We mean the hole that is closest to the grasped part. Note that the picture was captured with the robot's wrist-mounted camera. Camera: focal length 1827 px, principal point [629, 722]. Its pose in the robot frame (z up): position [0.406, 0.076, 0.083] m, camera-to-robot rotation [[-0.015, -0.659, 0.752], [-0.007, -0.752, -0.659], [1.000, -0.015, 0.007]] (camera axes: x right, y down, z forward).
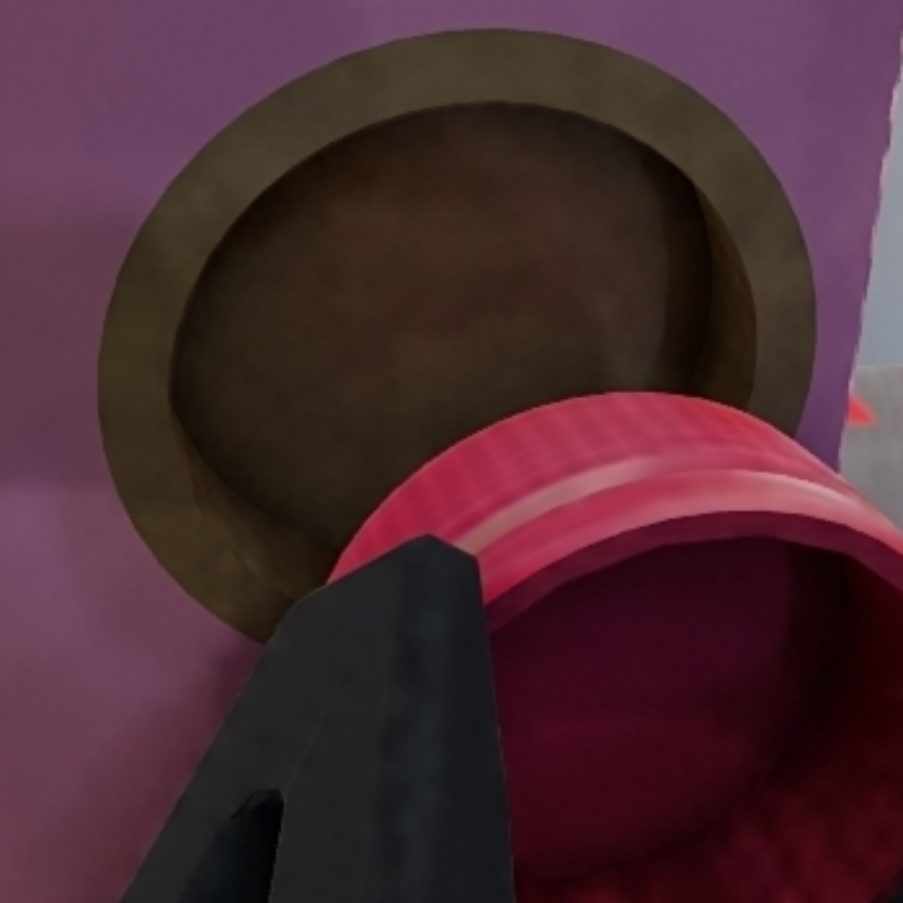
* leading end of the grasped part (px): [583, 648]
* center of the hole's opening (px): [474, 394]
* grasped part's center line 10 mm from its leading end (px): [632, 733]
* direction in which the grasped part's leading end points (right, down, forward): [-0.33, -0.58, 0.75]
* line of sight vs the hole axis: 32 deg
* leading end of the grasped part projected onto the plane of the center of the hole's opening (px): [522, 503]
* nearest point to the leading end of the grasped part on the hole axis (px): [533, 535]
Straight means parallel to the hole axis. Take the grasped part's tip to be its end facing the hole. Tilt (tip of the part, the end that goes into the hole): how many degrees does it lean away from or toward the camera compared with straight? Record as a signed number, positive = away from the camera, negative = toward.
2°
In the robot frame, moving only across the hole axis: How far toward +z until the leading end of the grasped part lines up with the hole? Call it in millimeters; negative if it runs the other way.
-3
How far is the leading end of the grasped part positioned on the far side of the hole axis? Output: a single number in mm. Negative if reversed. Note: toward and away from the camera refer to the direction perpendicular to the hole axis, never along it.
+10
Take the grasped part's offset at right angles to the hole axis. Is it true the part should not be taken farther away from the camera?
Yes
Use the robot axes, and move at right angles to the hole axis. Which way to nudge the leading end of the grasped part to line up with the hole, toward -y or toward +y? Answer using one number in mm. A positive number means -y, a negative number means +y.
-10
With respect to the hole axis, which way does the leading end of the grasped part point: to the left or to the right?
left
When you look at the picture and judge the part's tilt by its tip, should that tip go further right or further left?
The tip should go further right.
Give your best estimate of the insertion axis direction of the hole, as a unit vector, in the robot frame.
[0.97, 0.00, -0.26]
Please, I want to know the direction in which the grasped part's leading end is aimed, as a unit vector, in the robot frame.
[0.95, -0.06, -0.32]
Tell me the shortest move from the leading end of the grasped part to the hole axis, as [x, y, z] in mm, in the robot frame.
[-0.8, 9.9, -2.9]
